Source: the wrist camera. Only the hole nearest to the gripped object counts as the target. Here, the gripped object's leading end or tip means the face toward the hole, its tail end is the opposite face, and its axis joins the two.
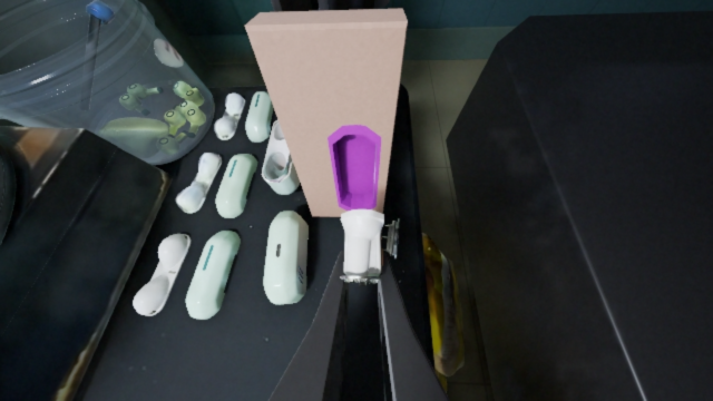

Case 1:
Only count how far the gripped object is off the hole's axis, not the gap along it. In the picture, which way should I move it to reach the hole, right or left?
left
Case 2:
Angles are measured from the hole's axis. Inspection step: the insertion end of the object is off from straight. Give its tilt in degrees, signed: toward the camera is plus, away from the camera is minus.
14.5°
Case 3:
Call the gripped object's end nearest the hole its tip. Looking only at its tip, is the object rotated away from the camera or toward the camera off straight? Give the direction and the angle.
Toward the camera, 14.5°
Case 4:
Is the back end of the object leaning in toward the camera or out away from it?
away
